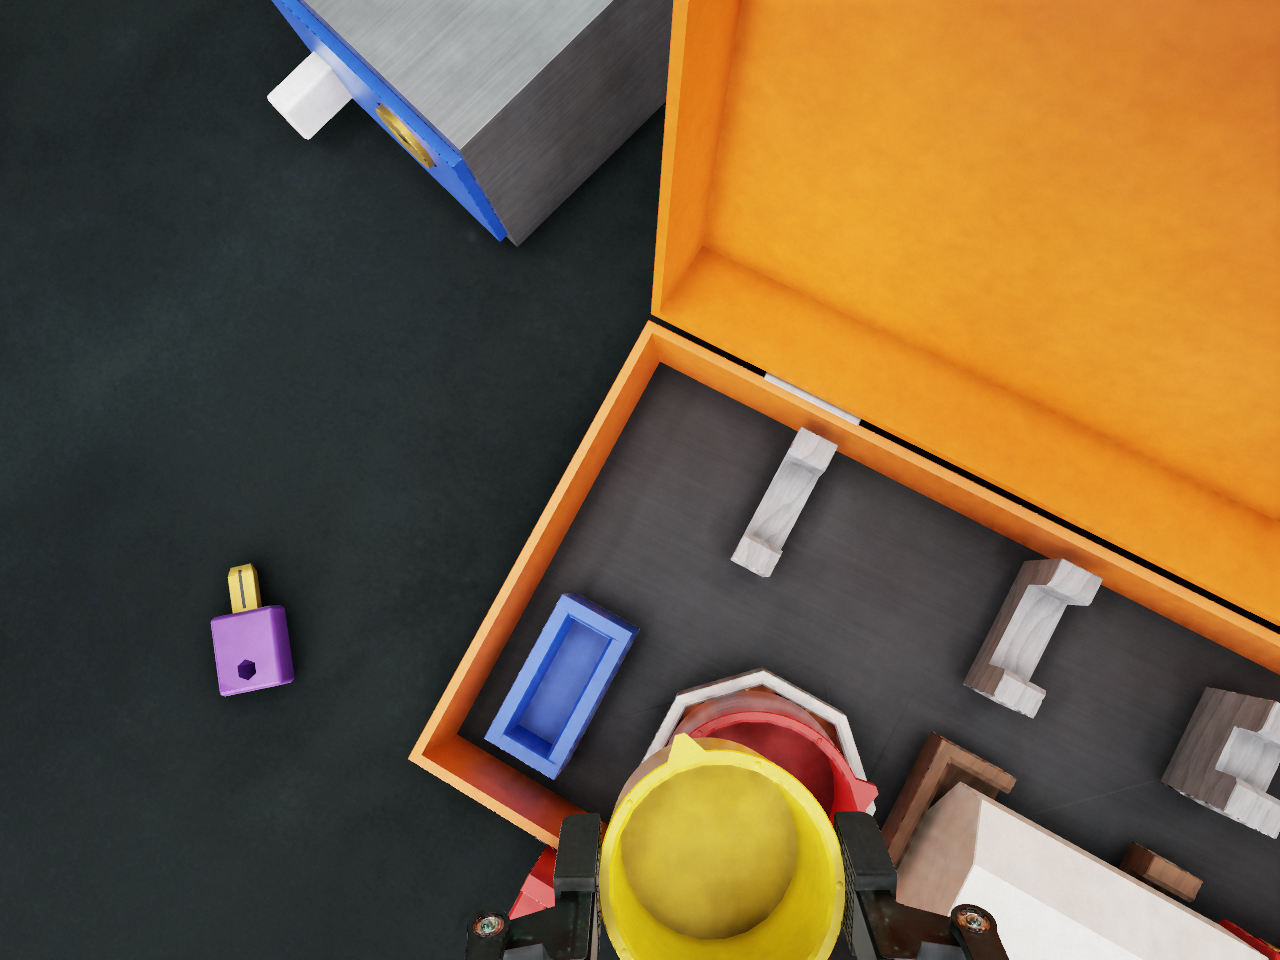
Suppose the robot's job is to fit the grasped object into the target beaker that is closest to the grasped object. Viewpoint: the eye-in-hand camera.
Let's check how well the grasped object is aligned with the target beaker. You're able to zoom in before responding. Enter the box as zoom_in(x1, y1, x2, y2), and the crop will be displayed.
zoom_in(500, 520, 940, 960)
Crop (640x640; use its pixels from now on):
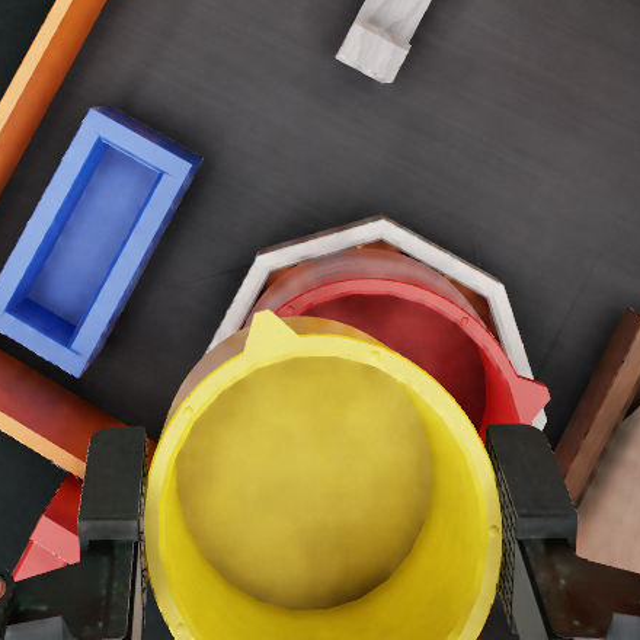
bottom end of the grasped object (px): x=302, y=465
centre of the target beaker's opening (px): x=373, y=439
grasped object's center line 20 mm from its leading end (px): x=310, y=489
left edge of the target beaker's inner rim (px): x=231, y=443
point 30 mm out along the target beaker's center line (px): x=383, y=495
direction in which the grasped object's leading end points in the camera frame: [0.02, 0.25, 0.97]
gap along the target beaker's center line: 14.7 mm
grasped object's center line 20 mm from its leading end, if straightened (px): x=300, y=507
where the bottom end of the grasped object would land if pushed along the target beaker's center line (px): x=303, y=440
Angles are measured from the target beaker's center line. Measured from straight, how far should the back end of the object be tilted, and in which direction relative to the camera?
7°, away from the camera
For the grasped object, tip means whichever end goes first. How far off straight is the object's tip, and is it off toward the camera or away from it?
7°, away from the camera
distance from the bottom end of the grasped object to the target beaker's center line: 12.6 mm
